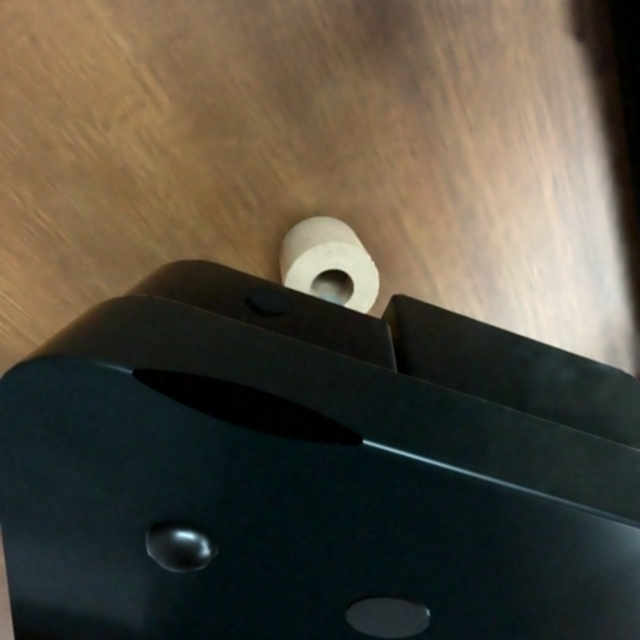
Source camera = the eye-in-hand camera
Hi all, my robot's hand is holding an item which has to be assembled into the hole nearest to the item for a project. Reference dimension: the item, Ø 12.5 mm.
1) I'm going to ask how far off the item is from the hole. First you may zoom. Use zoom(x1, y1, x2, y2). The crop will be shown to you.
zoom(250, 220, 400, 370)
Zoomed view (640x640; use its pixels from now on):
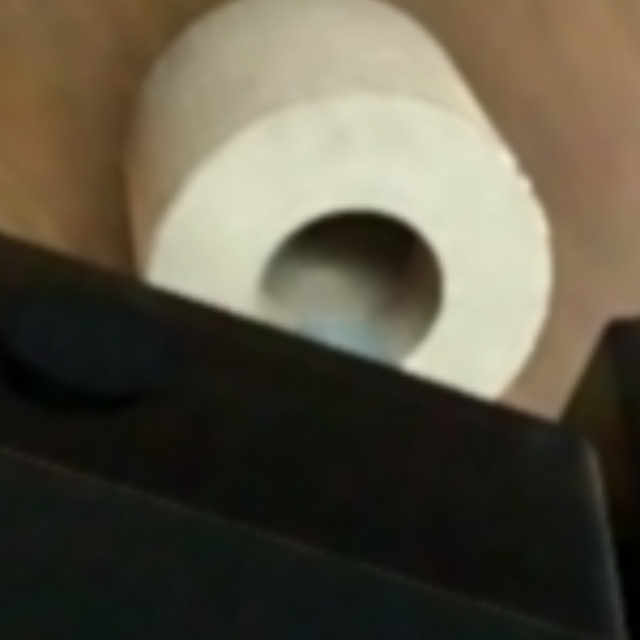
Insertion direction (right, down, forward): [-0.13, -0.51, 0.85]
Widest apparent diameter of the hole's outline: 192 px
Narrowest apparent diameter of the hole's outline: 168 px
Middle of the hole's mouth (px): (350, 296)
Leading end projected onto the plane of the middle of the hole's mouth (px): (321, 373)

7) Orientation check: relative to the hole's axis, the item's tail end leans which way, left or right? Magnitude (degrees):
Right, 5°
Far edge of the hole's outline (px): (376, 375)
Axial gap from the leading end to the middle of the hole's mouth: 1 mm
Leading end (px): (322, 378)
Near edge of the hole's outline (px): (324, 213)

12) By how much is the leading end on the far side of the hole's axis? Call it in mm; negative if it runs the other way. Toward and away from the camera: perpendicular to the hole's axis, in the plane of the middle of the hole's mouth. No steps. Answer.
+6

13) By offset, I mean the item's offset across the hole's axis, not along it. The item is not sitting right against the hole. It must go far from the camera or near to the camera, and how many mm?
Near to the camera, by 6 mm.

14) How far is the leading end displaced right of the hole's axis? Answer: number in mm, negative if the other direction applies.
-4

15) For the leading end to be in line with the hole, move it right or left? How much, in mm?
Right, 4 mm
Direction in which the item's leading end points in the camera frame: [-0.23, -0.53, 0.81]
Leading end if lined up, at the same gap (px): (352, 301)
